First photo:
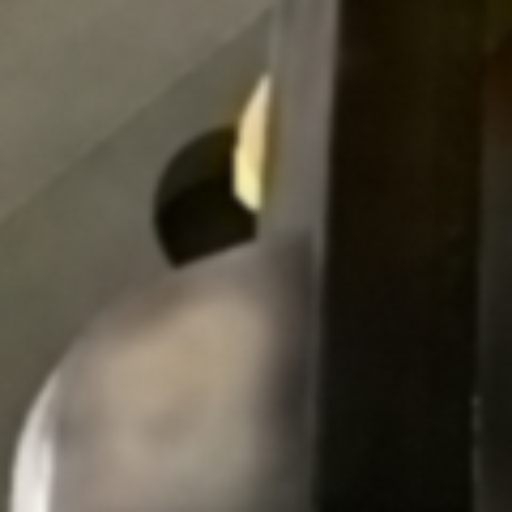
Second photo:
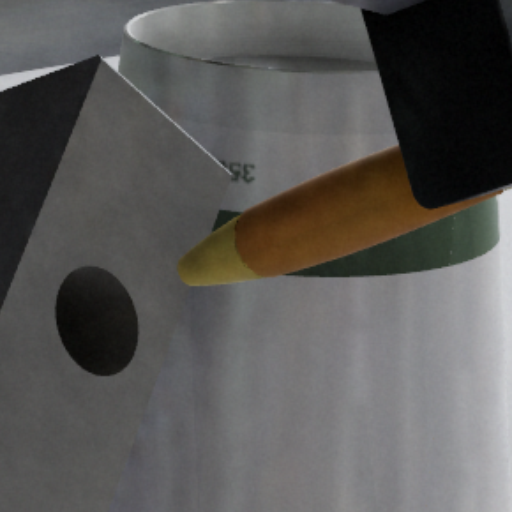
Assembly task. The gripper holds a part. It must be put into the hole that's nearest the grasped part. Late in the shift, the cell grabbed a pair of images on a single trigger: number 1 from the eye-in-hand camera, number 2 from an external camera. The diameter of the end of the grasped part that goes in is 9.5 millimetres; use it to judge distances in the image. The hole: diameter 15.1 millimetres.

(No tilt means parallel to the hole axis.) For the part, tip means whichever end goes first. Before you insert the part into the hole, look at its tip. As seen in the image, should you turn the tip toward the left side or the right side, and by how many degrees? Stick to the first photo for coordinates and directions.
The right side, 6 degrees

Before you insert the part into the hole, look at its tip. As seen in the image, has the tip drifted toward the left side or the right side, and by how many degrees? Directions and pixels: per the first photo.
The left side, 6 degrees

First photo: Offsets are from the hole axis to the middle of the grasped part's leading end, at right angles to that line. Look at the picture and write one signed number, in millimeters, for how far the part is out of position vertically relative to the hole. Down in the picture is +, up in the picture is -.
+3 mm
